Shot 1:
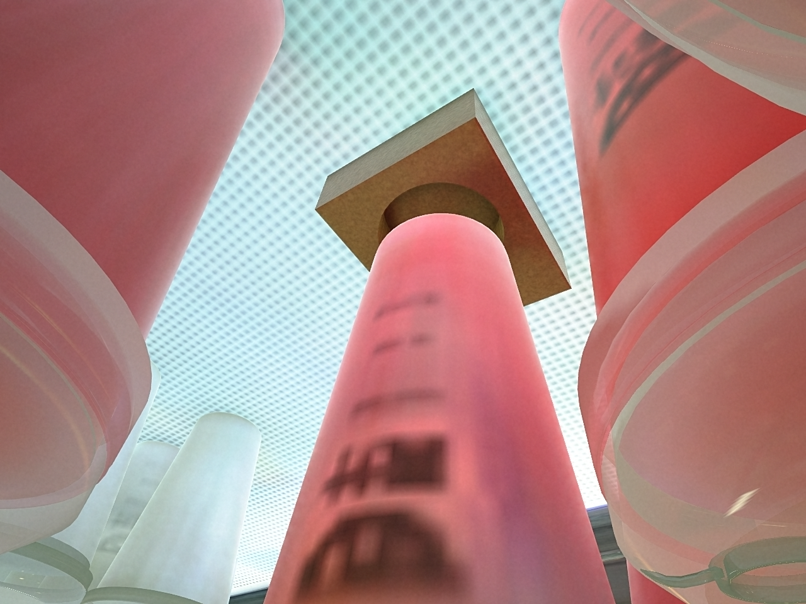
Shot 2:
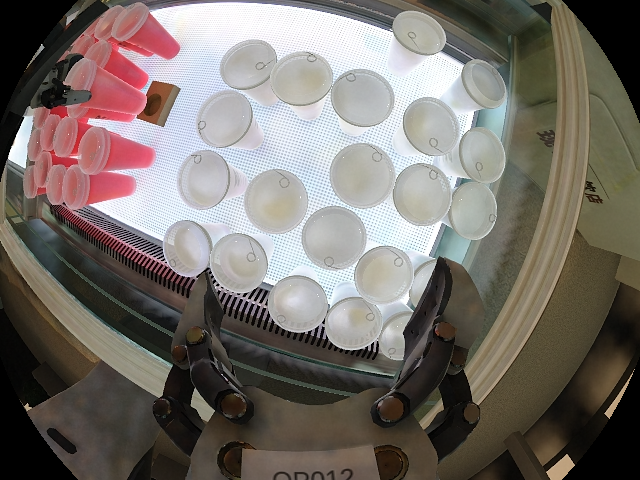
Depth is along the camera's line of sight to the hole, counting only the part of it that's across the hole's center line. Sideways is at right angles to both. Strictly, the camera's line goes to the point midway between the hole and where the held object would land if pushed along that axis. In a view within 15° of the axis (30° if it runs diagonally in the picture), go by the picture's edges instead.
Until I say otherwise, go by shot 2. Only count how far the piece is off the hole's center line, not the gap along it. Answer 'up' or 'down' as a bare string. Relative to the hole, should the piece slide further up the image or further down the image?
up
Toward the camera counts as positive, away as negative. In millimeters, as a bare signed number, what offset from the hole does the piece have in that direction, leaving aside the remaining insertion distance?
-6
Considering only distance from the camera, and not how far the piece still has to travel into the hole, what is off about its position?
It is too far from the camera
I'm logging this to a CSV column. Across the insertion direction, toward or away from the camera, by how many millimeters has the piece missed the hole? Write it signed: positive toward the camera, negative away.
-6
